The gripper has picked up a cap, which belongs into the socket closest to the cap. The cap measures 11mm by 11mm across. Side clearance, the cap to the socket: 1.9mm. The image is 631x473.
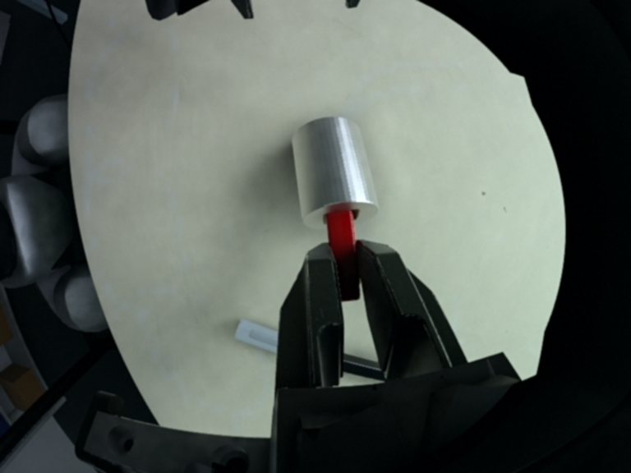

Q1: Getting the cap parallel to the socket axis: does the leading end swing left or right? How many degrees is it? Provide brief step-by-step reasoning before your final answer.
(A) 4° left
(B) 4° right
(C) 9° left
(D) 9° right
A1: Leading end at [339, 215]
30 mm back along its center line: [347, 288]
If it were straight, that would be at [351, 287]
The difference has a component of 4.8 px left
At about 2.56 px/mm, that's 4.8 / 2.56 = 1.9 mm
Its back end leans asin(1.9 / 30) = 4° that way, so its leading end points right
=> A

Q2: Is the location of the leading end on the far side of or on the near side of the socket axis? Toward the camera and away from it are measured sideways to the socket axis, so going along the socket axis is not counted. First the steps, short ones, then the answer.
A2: Leading end at [339, 215], socket at [341, 217]
Gap along the axis ≈ 1.0 mm
Pushed straight in, it lands at [339, 213]
Its miss has a component of 3.8 px to the near side
Scale that way ≈ 0.77 px/mm
Offset = 3.8 / 0.77 = 4.9 mm
=> Near side

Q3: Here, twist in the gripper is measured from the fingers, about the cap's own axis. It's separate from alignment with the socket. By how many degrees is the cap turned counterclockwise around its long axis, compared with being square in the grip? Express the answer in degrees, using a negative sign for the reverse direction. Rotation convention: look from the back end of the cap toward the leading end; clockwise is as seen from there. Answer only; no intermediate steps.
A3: 10
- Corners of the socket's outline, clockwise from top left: [324, 213], [359, 208], [355, 220], [324, 224]
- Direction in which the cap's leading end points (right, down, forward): [-0.07, -0.96, 0.27]
